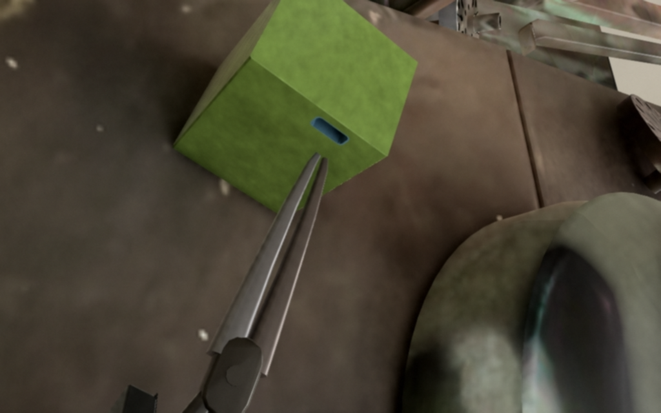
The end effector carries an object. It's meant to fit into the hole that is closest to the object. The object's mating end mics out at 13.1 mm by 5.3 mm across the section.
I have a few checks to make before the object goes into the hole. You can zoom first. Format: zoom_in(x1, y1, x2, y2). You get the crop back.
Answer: zoom_in(240, 90, 420, 270)
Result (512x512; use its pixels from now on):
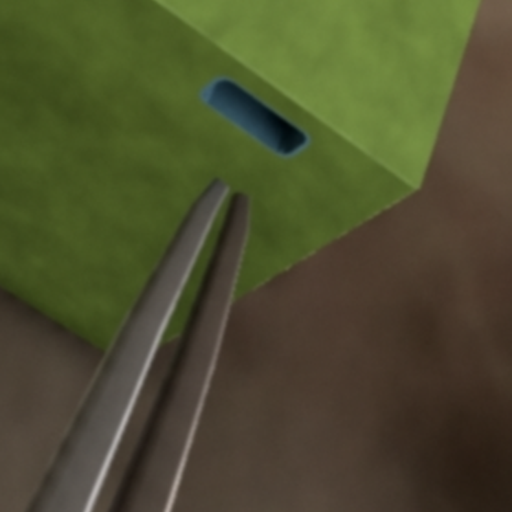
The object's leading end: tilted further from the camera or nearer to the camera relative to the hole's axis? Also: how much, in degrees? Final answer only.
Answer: nearer, 2°
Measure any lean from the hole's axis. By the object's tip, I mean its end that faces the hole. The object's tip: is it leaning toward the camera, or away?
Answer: toward
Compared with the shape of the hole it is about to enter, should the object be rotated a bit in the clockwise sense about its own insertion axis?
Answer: Yes
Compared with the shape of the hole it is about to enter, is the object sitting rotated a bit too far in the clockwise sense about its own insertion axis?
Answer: No
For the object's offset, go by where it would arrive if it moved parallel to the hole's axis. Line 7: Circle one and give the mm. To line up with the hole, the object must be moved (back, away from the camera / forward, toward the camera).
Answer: Forward, toward the camera, 8.0 mm
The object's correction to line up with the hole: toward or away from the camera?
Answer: Toward
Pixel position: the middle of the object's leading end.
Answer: (230, 190)
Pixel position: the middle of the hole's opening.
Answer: (255, 117)
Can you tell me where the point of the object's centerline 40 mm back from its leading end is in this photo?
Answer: (126, 449)
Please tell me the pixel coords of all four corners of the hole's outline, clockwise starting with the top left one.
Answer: (198, 97), (224, 76), (311, 138), (284, 157)
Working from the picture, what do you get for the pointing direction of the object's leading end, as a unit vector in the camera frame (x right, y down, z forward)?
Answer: [0.30, -0.81, 0.50]
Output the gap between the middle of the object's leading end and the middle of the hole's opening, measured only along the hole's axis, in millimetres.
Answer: 6.3 mm
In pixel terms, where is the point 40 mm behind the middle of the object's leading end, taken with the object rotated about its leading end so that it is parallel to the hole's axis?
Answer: (128, 445)
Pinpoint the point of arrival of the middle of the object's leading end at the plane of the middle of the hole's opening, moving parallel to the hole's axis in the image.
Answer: (245, 154)
